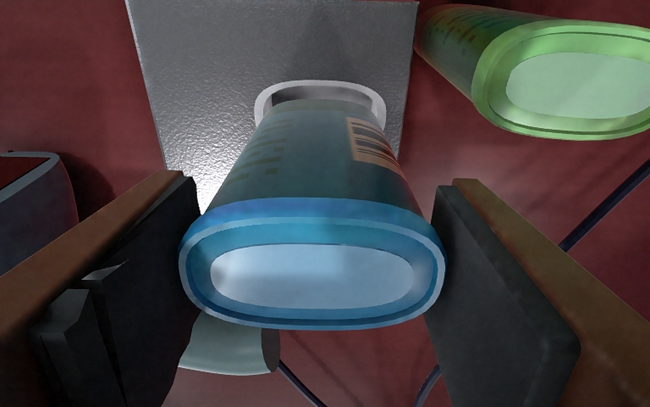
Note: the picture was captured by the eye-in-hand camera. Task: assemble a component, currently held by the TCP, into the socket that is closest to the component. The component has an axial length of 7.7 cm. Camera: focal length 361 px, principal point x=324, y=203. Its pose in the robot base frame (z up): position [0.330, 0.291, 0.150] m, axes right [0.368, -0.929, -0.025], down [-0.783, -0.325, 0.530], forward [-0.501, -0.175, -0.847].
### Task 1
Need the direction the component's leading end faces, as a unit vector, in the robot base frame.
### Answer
[-0.08, -0.01, -1.00]
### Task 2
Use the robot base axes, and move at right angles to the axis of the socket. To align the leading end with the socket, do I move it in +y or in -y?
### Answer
+y
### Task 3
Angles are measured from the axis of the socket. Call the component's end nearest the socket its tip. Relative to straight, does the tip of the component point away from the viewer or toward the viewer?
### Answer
away
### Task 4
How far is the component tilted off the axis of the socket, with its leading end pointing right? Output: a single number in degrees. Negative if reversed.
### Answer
-1
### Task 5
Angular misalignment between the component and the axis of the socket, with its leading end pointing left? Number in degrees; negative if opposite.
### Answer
1
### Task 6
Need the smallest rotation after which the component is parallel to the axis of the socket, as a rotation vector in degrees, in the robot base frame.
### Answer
[1, -5, 0]
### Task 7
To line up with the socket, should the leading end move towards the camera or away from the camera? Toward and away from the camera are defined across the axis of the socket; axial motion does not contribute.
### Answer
towards
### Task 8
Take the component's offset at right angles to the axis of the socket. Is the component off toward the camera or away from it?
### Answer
away
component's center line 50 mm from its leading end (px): x=316, y=197
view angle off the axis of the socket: 19°
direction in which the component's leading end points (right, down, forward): [0.00, -0.46, 0.89]
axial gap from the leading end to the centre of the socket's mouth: 8 mm
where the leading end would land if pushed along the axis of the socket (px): x=321, y=122
